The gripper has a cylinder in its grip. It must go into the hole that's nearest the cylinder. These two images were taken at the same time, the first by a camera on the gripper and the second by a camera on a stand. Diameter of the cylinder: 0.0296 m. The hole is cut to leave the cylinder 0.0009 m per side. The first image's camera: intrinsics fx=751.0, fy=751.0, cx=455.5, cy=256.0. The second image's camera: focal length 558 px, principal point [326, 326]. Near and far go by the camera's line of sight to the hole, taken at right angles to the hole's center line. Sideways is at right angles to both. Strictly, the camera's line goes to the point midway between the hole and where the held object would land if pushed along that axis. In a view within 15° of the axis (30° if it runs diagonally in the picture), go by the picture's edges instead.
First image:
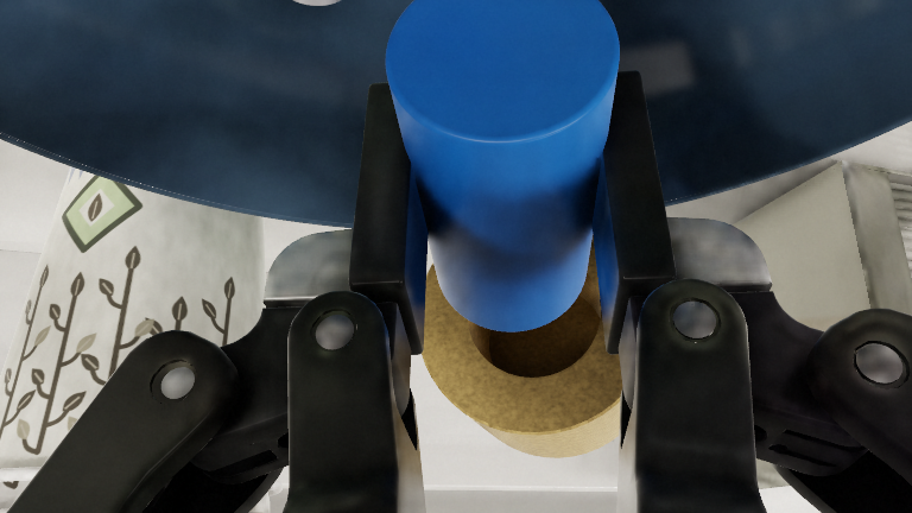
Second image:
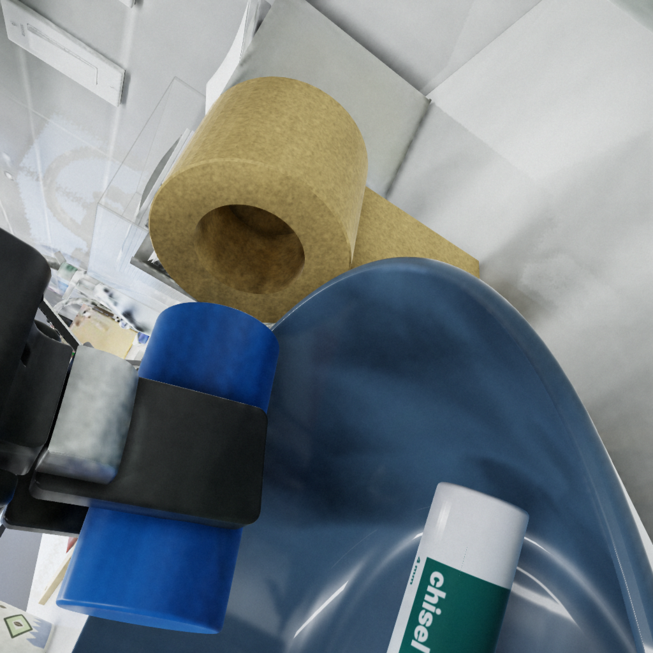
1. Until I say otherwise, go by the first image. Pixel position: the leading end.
[511, 263]
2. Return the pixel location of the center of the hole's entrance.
[532, 311]
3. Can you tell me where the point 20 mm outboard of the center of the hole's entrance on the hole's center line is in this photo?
[520, 284]
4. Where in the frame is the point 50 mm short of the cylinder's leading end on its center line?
[502, 99]
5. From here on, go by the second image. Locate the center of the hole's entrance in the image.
[248, 252]
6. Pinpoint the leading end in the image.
[218, 337]
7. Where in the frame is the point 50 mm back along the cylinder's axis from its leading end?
[157, 558]
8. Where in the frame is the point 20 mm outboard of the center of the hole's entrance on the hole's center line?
[230, 302]
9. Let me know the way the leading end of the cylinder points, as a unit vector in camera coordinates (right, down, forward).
[0.13, -0.83, 0.55]
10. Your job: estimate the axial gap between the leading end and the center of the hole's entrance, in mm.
32 mm
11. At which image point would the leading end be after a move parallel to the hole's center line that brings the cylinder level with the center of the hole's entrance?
[250, 252]
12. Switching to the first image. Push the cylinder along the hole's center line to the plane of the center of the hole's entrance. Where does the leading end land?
[532, 309]
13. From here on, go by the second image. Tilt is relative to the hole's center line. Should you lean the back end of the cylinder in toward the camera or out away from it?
toward
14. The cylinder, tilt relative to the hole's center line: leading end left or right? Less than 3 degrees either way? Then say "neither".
left
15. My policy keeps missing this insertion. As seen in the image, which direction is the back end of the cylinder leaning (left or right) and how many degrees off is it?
Right, 4 degrees
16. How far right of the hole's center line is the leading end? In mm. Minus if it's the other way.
0
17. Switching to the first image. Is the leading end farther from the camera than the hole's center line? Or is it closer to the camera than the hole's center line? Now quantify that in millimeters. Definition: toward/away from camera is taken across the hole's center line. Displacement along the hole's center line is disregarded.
0 mm
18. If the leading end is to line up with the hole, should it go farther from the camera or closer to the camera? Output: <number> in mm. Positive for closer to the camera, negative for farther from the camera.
0
